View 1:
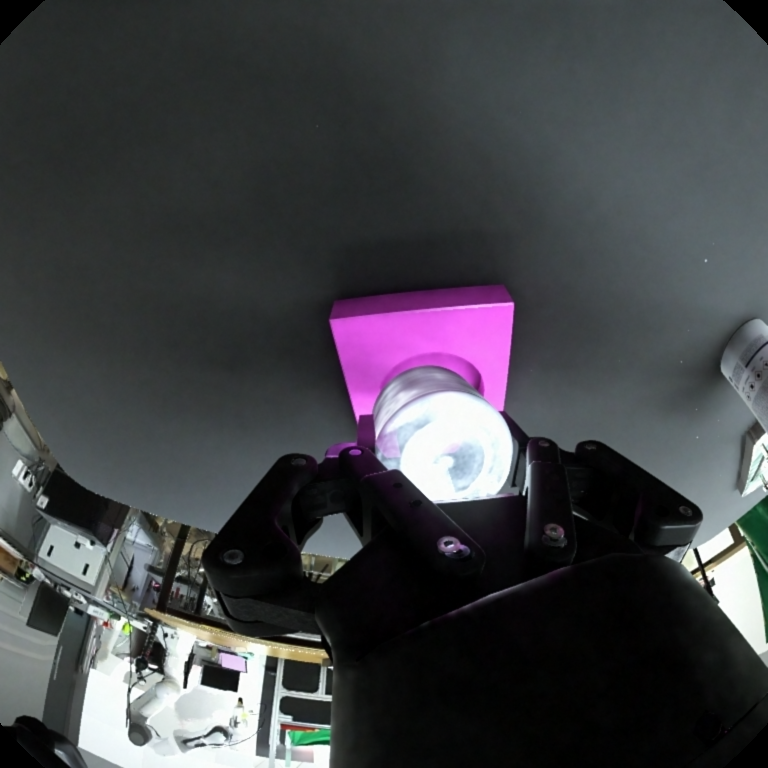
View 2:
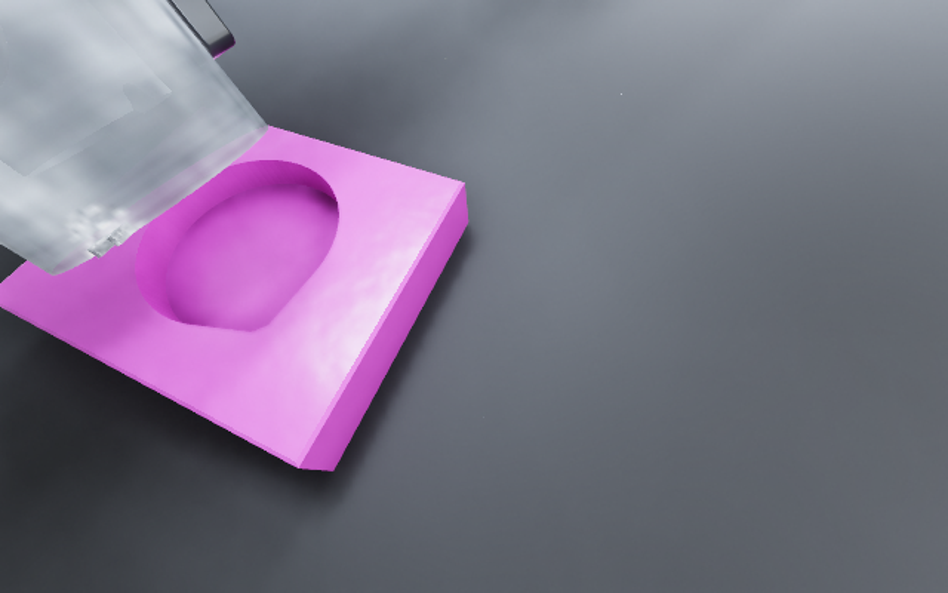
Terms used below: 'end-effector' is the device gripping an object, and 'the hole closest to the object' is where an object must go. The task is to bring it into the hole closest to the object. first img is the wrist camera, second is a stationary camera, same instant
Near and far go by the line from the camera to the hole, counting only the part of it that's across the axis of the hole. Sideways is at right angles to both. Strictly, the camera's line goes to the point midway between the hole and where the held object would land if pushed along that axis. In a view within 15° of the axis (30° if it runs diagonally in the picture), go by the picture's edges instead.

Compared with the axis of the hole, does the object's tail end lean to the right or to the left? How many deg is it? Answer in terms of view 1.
right, 7 degrees
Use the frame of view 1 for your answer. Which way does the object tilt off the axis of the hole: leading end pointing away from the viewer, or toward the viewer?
away
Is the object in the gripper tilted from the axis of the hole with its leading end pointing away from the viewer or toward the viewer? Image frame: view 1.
away
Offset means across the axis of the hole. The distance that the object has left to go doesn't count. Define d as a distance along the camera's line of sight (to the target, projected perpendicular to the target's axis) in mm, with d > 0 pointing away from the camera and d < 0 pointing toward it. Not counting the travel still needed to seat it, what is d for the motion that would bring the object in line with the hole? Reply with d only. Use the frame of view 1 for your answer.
2.7
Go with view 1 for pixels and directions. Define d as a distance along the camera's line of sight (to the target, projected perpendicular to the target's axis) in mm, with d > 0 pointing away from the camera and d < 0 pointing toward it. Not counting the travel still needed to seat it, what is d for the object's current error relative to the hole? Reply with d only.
-2.7
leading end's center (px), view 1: [424, 424]
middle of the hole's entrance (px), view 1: [429, 398]
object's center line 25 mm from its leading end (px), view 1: [431, 442]
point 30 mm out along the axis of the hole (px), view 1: [433, 438]
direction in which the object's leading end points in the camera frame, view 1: [-0.04, -0.24, 0.97]
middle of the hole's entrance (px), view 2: [240, 237]
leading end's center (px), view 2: [165, 194]
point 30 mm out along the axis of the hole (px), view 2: [159, 159]
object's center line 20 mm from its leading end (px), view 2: [76, 115]
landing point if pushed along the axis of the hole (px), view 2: [224, 245]
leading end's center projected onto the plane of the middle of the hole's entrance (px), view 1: [421, 395]
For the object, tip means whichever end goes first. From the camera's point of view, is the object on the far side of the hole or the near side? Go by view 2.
The far side
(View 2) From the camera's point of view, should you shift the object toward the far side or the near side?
The near side
